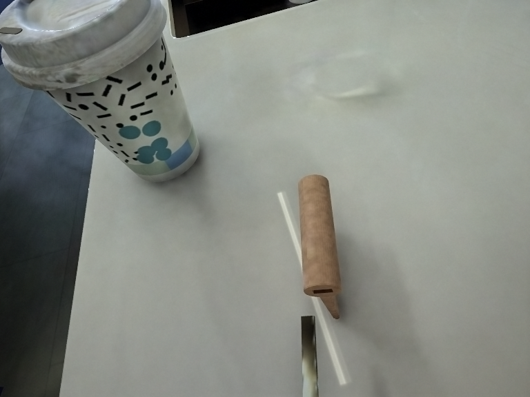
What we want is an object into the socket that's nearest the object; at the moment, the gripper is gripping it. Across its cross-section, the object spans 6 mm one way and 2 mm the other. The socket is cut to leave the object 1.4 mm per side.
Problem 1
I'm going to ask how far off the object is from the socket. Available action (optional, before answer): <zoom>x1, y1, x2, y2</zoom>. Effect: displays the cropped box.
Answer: <zoom>240, 237, 400, 397</zoom>
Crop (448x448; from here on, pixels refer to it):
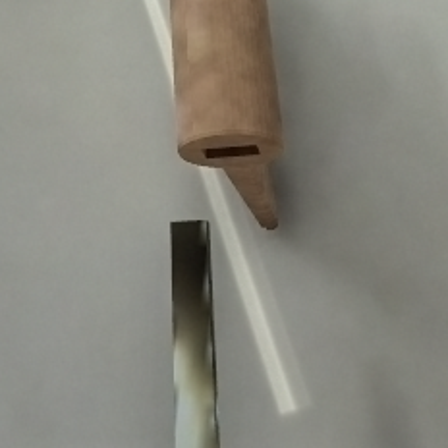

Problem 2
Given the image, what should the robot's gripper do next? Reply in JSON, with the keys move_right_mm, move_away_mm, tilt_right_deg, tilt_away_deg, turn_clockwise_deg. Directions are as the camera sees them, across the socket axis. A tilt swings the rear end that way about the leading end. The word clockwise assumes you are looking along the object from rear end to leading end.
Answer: {"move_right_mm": 7.3, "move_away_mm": -6.8, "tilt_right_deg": 1, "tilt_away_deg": 2, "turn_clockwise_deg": 1}
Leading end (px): [189, 222]
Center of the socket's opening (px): [230, 151]
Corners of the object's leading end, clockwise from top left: [170, 221], [207, 219], [209, 223], [173, 225]
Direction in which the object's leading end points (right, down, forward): [0.05, -0.80, 0.60]
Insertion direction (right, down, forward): [0.02, -0.82, 0.57]
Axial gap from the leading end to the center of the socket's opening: 0.89 cm
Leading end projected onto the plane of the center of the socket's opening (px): [186, 166]
